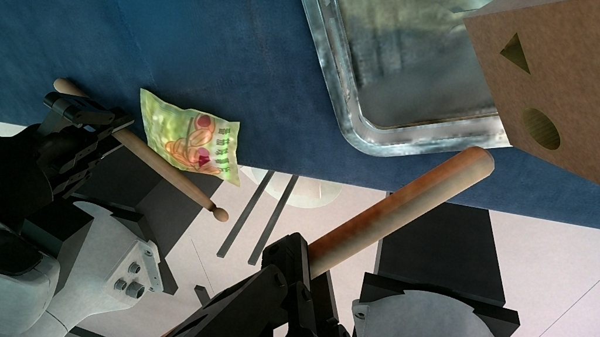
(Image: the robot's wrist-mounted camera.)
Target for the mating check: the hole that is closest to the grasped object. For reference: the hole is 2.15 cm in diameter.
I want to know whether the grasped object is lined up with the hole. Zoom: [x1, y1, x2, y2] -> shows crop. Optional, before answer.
[380, 90, 600, 310]
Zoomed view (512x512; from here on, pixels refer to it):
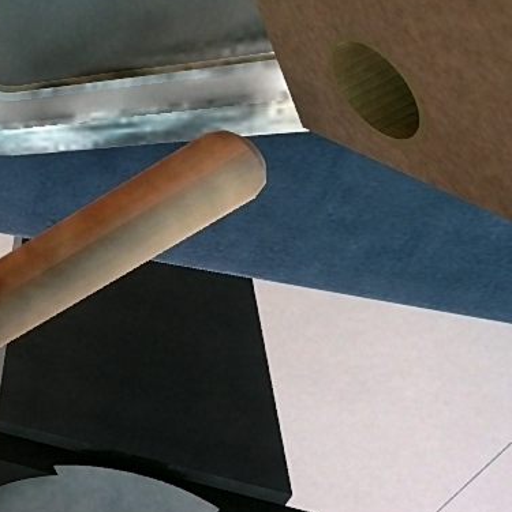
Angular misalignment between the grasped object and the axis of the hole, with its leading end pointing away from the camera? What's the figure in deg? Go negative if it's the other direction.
0.0
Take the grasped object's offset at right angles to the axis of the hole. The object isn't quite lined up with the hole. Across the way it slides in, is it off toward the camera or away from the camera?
away
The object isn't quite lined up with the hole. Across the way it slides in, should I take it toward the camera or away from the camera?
toward
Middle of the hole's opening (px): x=373, y=90
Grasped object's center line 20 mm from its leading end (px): x=161, y=205
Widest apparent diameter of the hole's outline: 117 px
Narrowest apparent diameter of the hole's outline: 58 px
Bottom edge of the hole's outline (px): x=408, y=138
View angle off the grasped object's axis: 72.2°
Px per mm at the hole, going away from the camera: 2.7
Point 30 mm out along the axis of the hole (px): x=224, y=167
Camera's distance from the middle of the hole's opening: 17.9 cm
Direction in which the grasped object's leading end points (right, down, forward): [0.83, -0.54, -0.15]
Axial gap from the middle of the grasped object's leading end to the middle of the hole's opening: 23.6 mm
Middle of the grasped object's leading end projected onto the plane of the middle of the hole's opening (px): x=367, y=92
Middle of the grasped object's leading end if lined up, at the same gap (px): x=255, y=151
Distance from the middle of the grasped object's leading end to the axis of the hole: 2.3 mm
